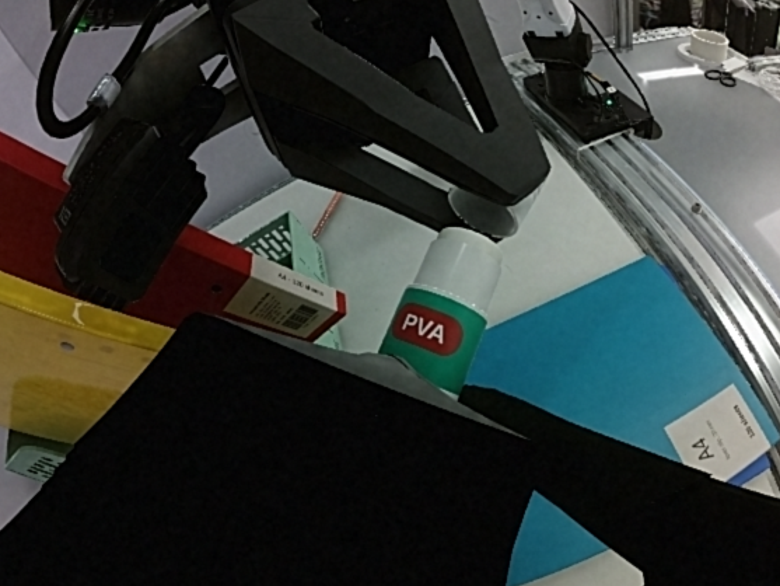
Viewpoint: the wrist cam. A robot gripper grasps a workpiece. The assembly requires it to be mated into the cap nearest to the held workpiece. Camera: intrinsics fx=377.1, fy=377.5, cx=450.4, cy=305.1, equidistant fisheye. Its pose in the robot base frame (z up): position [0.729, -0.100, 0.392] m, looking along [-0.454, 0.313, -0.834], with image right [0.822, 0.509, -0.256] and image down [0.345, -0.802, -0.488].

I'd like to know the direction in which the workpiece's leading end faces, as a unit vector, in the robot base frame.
[-0.11, 0.98, 0.16]
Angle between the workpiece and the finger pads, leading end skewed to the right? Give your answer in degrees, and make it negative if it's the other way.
-0.2
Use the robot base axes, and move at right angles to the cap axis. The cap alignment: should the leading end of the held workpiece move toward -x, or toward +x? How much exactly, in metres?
0.003 m -x
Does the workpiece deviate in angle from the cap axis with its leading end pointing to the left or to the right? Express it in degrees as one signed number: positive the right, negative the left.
-9.0
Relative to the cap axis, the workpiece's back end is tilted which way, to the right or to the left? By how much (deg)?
9.0° right
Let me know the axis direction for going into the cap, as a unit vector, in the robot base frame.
[0.00, 1.00, 0.04]
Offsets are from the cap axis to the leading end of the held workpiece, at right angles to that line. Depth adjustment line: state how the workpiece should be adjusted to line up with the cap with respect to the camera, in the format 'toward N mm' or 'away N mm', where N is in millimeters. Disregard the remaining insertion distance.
away 2 mm
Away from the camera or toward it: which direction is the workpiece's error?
Toward the camera.
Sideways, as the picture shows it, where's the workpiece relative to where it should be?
Too far right
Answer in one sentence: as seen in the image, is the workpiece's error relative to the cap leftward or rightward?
Its error is rightward.
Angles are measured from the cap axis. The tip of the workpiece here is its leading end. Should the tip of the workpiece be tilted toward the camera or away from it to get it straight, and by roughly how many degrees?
Away from the camera, 2.8°
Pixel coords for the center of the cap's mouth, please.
[482, 212]
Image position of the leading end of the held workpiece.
[471, 243]
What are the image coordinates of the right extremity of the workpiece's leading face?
[502, 257]
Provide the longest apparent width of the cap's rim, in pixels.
72
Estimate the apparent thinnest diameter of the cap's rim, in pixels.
36
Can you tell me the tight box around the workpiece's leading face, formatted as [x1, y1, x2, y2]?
[440, 225, 504, 260]
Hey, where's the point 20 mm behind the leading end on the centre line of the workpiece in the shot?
[439, 323]
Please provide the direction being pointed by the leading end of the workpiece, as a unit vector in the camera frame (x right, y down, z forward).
[0.37, -0.90, 0.22]
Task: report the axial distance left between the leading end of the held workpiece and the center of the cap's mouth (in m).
0.010
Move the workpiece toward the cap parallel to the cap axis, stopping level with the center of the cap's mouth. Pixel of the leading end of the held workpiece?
[491, 212]
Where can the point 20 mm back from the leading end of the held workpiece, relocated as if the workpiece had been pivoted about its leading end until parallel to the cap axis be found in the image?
[426, 316]
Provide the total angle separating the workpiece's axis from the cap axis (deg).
9.4
